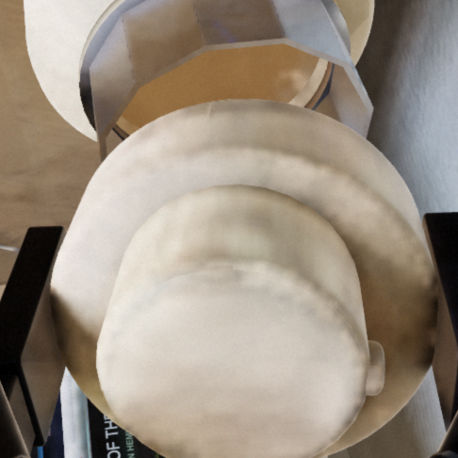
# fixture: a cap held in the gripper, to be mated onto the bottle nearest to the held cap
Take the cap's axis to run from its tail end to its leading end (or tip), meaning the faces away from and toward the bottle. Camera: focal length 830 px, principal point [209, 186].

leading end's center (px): [246, 257]
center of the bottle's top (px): [236, 148]
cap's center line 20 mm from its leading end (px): [242, 317]
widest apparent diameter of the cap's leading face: 348 px
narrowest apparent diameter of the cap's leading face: 291 px
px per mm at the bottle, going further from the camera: 3.0
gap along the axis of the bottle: 30.3 mm
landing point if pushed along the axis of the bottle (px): [218, 151]

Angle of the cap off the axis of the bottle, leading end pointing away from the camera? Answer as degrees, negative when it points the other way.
23

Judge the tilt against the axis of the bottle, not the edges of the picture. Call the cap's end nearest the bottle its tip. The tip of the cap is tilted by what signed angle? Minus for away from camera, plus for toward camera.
-23°

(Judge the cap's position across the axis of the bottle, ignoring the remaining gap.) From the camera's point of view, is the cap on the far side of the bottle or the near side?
The near side

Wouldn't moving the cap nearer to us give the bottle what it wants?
No

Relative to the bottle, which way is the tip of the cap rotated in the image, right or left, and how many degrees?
Right, 10 degrees

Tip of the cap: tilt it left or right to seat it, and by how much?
Left by 10°
